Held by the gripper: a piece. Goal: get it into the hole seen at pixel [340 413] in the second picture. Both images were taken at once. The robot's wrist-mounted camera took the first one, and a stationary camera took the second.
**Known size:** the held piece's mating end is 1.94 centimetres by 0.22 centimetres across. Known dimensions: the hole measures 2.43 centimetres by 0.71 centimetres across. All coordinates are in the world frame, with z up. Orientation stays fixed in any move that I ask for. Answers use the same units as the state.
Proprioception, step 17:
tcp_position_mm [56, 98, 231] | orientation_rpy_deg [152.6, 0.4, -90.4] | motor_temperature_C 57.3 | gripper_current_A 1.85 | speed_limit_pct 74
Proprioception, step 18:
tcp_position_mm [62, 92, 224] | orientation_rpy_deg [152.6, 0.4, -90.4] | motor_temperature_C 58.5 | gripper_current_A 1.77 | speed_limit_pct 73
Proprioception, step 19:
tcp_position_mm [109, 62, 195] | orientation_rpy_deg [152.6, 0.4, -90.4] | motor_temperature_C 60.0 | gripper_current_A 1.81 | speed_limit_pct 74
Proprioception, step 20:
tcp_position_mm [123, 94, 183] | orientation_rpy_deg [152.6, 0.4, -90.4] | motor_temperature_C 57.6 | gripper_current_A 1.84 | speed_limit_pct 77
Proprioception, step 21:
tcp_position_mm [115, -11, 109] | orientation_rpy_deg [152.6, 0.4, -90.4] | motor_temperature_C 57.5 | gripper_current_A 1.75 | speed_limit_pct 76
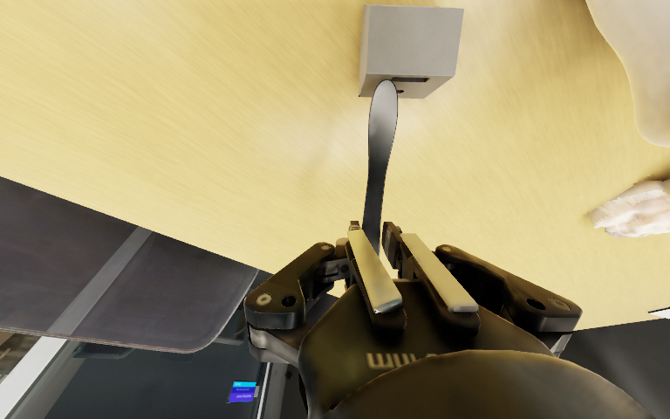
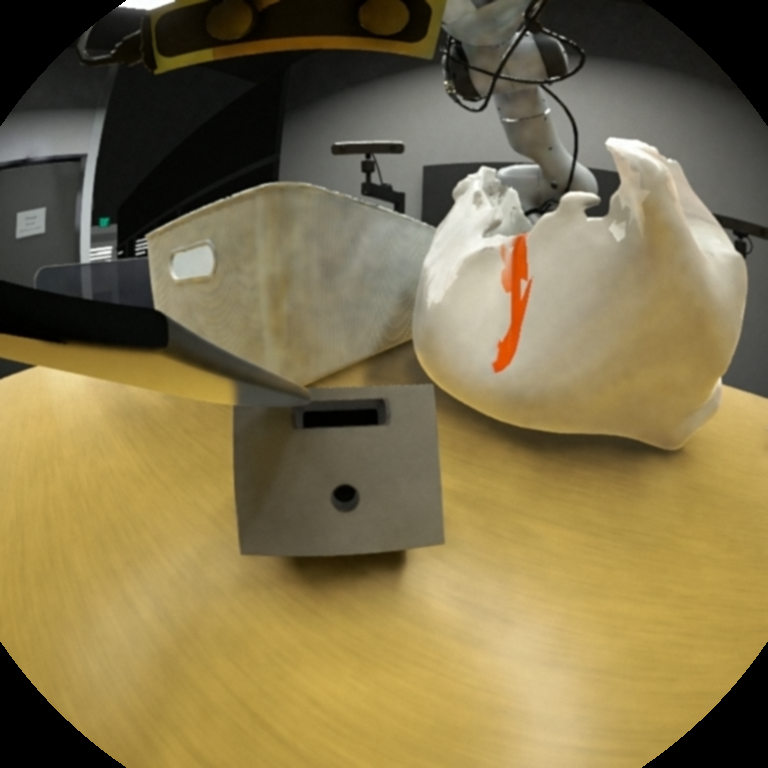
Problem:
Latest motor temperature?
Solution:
57.5 C
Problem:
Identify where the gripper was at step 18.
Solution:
[62, 92, 224]
